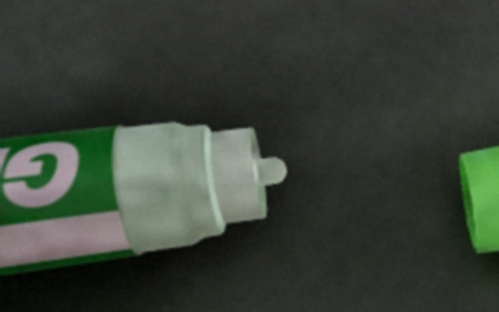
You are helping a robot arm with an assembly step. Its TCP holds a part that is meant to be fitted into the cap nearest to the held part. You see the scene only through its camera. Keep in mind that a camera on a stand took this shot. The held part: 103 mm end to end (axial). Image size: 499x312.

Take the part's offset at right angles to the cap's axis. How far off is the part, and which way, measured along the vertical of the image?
9 mm toward the top
